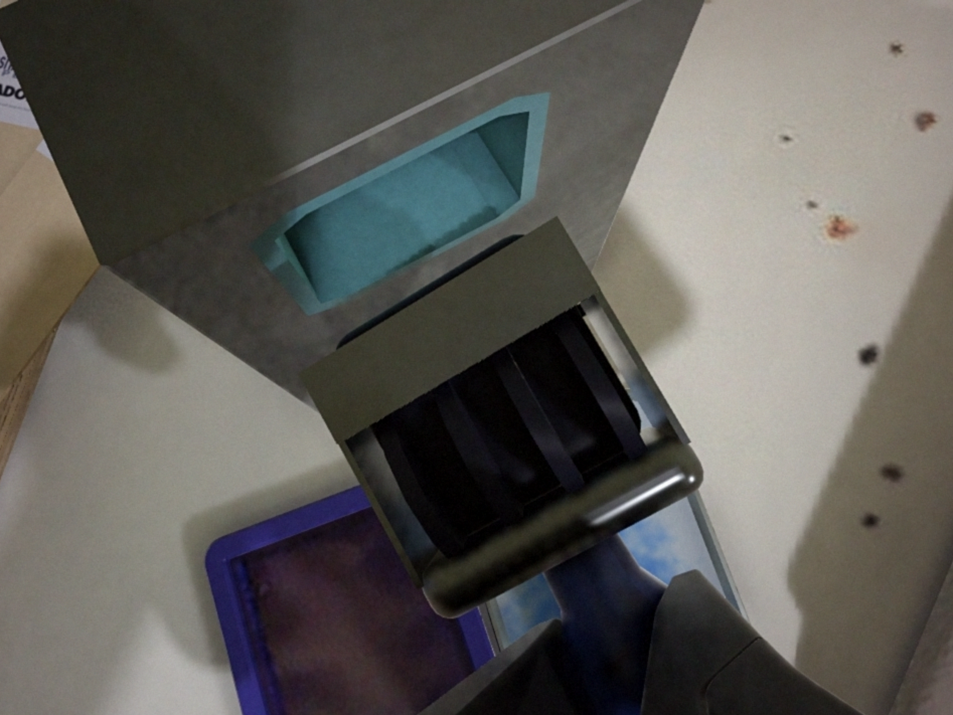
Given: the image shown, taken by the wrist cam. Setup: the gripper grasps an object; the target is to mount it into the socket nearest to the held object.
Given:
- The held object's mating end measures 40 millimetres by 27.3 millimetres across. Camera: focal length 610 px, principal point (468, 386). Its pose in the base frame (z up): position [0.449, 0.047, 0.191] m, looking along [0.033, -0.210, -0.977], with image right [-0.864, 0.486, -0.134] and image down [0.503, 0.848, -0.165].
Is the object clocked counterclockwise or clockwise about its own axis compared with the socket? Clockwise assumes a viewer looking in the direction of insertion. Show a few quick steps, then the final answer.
Across its leading end, its midline runs from (341, 345) to (523, 234)
Matched to the socket, that would run from (335, 342) to (522, 241)
So it's rolled about 12° counterclockwise
=> counterclockwise

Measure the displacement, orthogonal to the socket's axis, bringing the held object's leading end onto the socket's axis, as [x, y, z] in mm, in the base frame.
[-3.9, 0.0, -10.7]

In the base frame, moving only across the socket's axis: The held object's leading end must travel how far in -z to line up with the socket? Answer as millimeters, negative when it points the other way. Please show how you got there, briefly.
Move right ≈ 3.8 mm, along [-1.00, 0.00, 0.01]
Move away from the camera ≈ 10.8 mm, along [-0.01, 0.00, -1.00]
z: 3.8 × 0.01 + 10.8 × -1.0 = -10.8 mm
=> 10.8

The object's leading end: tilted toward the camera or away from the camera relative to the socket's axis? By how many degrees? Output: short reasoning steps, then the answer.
If it were straight, the object would be seen about 68° from end-on
It's seen about 76° from end-on
Its back end leans 76 - 68 = 8° away from the camera, so its leading end points toward the camera
=> 8° toward

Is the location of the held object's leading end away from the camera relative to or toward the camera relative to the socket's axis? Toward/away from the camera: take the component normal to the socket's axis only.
toward

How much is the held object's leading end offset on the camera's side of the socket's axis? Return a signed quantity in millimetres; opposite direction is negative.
10.8

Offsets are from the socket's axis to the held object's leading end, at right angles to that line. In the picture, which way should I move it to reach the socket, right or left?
right

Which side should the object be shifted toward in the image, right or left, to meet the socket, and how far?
Right, 3.8 mm

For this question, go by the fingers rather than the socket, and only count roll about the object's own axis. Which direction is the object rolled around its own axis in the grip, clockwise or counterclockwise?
clockwise

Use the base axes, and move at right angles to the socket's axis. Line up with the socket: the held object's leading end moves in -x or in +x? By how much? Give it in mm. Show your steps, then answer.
Move right ≈ 3.8 mm, along [-1.00, 0.00, 0.01]
Move away from the camera ≈ 10.8 mm, along [-0.01, 0.00, -1.00]
x: 3.8 × -1.0 + 10.8 × -0.01 = -3.9 mm
=> 3.9 mm -x

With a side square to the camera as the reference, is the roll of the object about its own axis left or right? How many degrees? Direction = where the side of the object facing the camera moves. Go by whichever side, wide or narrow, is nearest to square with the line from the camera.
6° left

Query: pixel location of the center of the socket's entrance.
(414, 217)

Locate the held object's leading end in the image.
(430, 291)

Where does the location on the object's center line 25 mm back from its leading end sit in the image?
(513, 436)

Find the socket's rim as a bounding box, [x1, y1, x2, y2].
[268, 100, 530, 308]

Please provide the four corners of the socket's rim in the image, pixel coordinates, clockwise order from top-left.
(268, 232), (530, 100), (519, 206), (324, 308)

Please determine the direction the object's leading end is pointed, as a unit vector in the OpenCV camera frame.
[-0.49, -0.87, 0.08]

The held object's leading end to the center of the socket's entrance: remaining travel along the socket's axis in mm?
17.4 mm

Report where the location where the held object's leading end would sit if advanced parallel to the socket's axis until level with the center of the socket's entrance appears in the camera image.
(377, 200)

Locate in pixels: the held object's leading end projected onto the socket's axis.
(463, 299)

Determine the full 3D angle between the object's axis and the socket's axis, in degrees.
8
